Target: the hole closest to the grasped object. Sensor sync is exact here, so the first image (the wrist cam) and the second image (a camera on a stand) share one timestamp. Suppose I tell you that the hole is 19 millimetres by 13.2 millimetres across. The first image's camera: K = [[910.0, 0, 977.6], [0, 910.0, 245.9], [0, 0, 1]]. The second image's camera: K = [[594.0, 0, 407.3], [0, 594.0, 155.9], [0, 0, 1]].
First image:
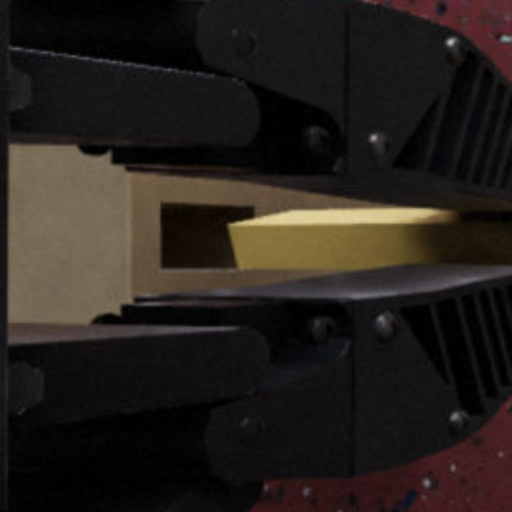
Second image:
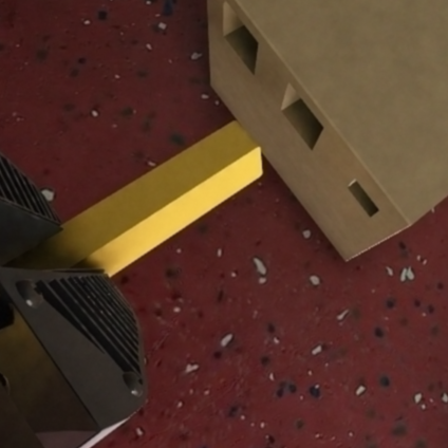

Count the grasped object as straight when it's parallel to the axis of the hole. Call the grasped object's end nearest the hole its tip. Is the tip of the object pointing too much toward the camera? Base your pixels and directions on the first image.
No

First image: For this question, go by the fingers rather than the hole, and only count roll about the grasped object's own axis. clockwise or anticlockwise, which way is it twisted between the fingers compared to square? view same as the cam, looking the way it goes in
anticlockwise

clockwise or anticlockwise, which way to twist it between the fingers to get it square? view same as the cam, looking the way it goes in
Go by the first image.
clockwise

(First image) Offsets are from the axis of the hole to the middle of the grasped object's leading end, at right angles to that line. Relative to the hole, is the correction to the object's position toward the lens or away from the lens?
Away from the lens

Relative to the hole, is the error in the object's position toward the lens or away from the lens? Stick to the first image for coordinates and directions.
Toward the lens

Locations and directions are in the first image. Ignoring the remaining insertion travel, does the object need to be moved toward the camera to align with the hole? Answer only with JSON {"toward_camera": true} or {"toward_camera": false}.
{"toward_camera": false}

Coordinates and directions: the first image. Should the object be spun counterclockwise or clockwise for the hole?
Clockwise

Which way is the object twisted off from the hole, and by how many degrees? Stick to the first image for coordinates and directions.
Counterclockwise, 13°
